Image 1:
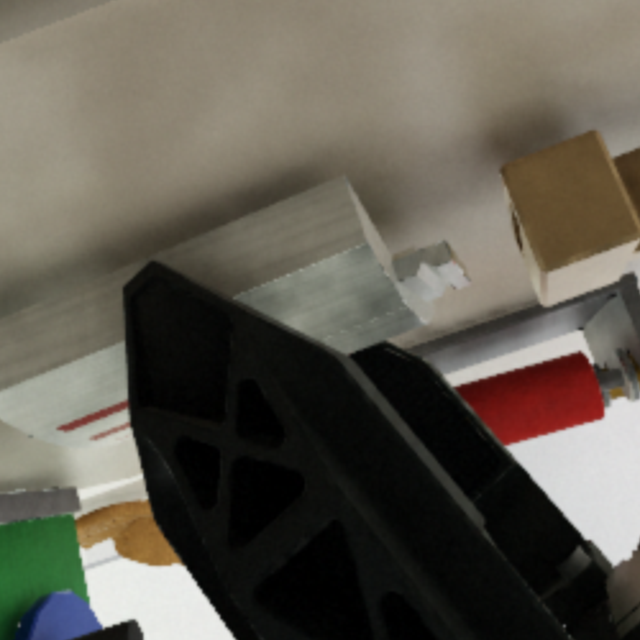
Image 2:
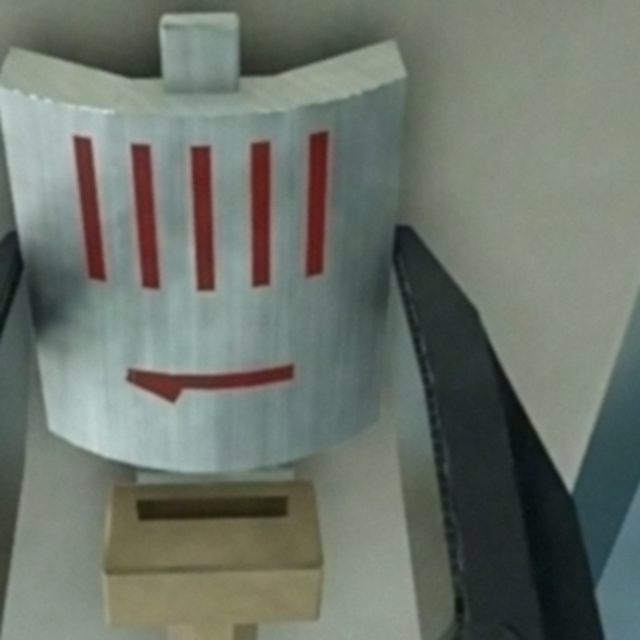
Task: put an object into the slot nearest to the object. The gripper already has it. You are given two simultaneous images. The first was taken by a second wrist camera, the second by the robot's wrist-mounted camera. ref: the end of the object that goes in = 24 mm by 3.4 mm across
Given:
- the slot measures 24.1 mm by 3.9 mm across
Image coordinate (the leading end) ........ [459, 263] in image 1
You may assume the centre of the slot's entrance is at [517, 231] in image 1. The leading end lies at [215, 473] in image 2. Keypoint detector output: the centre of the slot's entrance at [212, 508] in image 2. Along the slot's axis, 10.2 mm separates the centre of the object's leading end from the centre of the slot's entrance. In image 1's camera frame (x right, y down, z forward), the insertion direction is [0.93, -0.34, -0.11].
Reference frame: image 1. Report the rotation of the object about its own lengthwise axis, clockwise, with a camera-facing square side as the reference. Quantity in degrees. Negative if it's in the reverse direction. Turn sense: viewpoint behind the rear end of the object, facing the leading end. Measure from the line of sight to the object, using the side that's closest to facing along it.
-11.7

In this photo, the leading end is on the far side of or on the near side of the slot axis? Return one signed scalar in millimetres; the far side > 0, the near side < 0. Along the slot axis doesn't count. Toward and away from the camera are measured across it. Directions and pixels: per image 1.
-0.9

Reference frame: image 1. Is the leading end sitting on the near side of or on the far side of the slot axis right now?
near side

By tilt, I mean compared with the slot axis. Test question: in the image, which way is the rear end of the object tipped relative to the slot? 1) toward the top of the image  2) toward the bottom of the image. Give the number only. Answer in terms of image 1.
2

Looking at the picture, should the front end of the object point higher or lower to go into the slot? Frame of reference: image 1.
lower

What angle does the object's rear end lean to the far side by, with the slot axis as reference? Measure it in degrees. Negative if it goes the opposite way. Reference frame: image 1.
+1.3

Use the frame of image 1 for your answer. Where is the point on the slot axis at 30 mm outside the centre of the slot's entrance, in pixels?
[342, 295]

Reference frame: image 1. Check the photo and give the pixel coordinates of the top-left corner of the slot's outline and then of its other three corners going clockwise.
[509, 199], [518, 223], [523, 257], [515, 237]

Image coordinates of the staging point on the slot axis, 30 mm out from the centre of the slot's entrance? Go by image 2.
[213, 369]

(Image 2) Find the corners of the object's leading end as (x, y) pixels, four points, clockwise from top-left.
[138, 466], [292, 462], [294, 480], [137, 485]

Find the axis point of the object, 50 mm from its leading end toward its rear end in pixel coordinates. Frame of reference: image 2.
[206, 211]

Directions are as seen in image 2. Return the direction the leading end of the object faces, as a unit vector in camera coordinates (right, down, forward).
[0.01, 0.87, 0.50]

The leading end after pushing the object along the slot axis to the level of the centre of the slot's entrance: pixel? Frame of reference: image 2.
[215, 518]

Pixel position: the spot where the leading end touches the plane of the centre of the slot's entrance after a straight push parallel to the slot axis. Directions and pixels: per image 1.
[521, 241]

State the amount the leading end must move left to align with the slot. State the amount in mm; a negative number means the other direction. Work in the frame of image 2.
+0.5

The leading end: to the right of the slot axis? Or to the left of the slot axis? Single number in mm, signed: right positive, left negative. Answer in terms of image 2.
+0.5

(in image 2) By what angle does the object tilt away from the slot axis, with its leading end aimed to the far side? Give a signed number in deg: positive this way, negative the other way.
+1.2
